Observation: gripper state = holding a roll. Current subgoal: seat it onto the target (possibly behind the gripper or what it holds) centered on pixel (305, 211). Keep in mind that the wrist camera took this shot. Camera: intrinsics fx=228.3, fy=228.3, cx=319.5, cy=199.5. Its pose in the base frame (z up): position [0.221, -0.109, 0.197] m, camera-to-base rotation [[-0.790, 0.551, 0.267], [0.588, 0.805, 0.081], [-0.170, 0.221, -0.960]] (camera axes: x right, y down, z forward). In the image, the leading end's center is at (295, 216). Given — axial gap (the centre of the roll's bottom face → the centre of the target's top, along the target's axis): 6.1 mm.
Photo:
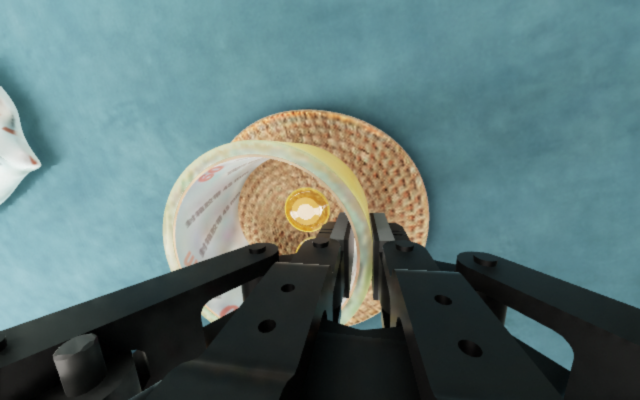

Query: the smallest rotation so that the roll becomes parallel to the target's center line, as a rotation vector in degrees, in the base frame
[0, 0, 0]

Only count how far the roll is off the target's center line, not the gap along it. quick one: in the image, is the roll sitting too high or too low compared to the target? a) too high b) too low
b

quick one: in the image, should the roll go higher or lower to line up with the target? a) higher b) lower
a

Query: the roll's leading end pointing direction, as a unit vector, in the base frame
[0.00, 0.00, -1.00]

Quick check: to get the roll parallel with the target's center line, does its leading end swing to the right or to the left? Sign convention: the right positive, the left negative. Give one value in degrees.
0

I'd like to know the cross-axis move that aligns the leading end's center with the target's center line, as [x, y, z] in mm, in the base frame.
[-5.2, 1.5, 0.0]

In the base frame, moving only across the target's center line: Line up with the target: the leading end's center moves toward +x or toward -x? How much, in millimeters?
-x, 5 mm
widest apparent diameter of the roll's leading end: 144 px
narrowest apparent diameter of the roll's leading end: 133 px
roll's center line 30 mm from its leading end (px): (279, 234)
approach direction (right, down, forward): [0.17, -0.22, 0.96]
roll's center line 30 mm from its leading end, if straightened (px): (279, 234)
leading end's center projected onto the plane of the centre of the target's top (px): (298, 213)
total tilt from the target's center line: 0°
